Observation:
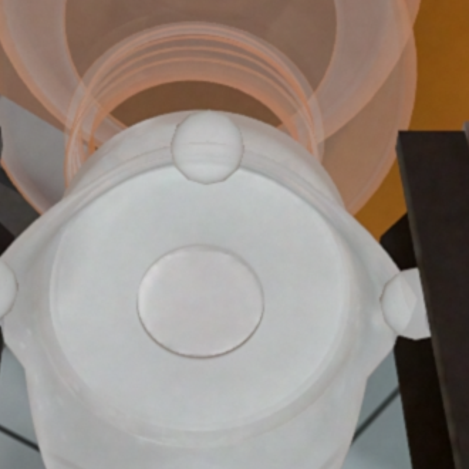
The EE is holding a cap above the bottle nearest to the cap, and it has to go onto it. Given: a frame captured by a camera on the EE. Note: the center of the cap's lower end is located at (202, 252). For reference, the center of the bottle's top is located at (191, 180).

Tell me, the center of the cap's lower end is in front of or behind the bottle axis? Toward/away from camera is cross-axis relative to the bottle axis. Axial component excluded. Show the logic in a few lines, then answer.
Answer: Leading end at (202, 252), bottle at (191, 180)
Gap along the axis ≈ 22.6 mm
Pushed straight on, it lands at (205, 169)
Its miss has a component of 11.7 px toward the viewer
Scale that way ≈ 5.99 px/mm
Offset = 11.7 / 5.99 = 2.0 mm
So: In front
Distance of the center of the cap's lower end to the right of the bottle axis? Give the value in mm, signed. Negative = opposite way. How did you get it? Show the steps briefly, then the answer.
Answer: Leading end at (202, 252), bottle at (191, 180)
Gap along the axis ≈ 22.6 mm
Pushed straight on, it lands at (205, 169)
Its miss has a component of 14.2 px to the right
Scale that way ≈ 6.84 px/mm
Offset = 14.2 / 6.84 = 2.1 mm
So: +2.1
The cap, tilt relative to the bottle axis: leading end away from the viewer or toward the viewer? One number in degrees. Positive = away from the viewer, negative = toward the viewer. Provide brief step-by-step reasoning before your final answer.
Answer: If it were straight, the cap would be seen about 32° from end-on
It's seen about 23° from end-on
Its tail end leans 32 - 23 = 9° toward the viewer, so its leading end points away from the viewer
So: +9
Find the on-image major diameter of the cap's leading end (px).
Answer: 299 px
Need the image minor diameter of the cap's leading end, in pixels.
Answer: 274 px
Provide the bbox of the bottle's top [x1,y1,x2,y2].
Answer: [64, 68, 314, 284]
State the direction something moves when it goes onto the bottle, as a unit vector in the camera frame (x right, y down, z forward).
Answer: [-0.05, -0.44, 0.90]
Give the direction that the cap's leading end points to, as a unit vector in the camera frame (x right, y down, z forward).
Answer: [-0.05, -0.30, 0.95]
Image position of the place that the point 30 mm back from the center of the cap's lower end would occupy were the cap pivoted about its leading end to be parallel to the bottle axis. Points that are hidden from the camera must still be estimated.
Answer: (197, 404)
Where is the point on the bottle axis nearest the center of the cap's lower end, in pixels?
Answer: (186, 264)
